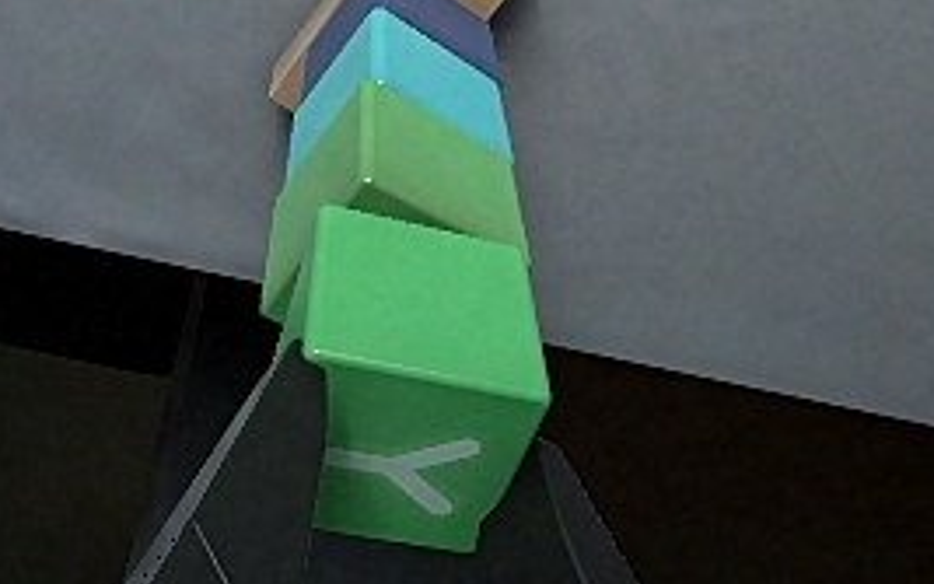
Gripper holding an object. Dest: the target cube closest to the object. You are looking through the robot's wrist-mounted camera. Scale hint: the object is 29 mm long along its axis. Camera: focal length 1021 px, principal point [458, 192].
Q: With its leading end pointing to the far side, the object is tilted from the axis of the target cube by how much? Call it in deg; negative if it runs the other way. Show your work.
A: If it were straight, the object would be seen about 40° from end-on
It's seen about 40° from end-on
Its tail end leans 40 - 40 = 0°
=> 0
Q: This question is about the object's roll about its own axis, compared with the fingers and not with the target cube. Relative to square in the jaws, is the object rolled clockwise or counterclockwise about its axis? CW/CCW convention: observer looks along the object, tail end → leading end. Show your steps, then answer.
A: Across its leading end, its midline runs from [294, 283] to [493, 324]
Square in the fingers, that would run from [304, 262] to [482, 343]
So it's rolled about 15° counterclockwise
=> Counterclockwise
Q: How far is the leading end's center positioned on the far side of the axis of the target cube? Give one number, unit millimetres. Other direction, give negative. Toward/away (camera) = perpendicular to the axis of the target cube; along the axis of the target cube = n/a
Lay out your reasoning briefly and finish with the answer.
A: Leading end at [396, 304], target cube at [395, 292]
Gap along the axis ≈ 2.1 mm
Pushed straight on, it lands at [396, 294]
Its miss has a component of 1.9 px to the far side
Scale that way ≈ 5.41 px/mm
Offset = 1.9 / 5.41 = 0.4 mm
=> 0.4
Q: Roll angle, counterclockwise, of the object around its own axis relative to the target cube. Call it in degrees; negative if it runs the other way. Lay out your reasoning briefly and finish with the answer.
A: Across its leading end, its midline runs from [294, 283] to [493, 324]
Matched to the target cube, that would run from [307, 259] to [479, 345]
So it's rolled about 18° counterclockwise
=> 18
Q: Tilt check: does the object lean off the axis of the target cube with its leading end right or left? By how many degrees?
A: 1° right
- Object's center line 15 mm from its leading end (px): [397, 378]
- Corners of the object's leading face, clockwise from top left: [319, 198], [528, 246], [462, 395], [272, 359]
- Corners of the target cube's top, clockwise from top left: [363, 173], [538, 268], [422, 394], [253, 317]
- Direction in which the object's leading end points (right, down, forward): [-0.06, -0.55, 0.83]
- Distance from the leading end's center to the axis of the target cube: 0.4 mm
